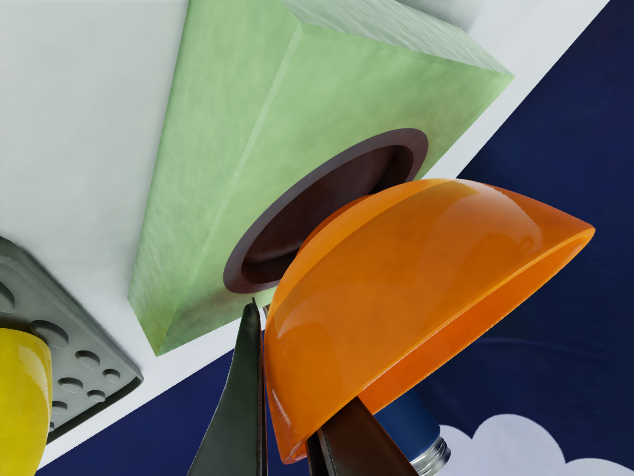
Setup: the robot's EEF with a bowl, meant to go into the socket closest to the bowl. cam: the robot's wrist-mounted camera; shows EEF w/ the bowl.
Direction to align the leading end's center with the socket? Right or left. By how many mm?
left, 1 mm

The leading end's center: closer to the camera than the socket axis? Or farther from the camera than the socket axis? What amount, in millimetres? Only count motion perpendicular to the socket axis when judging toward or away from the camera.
farther, 4 mm

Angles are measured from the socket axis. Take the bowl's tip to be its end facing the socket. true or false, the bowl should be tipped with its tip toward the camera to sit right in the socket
true

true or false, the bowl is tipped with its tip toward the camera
false

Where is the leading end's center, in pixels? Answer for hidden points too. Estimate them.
(348, 242)

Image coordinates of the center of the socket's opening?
(331, 222)

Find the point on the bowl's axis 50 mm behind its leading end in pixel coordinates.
(430, 345)

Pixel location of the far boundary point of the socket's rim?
(346, 241)

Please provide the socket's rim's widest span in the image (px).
211 px

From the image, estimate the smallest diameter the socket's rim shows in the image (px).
66 px

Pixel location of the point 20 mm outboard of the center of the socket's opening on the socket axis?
(360, 261)

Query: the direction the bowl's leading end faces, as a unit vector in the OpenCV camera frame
[-0.52, -0.70, 0.49]

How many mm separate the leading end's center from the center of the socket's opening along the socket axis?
10 mm

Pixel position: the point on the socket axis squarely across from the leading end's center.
(345, 241)

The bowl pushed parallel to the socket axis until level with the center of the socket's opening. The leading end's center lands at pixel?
(334, 224)
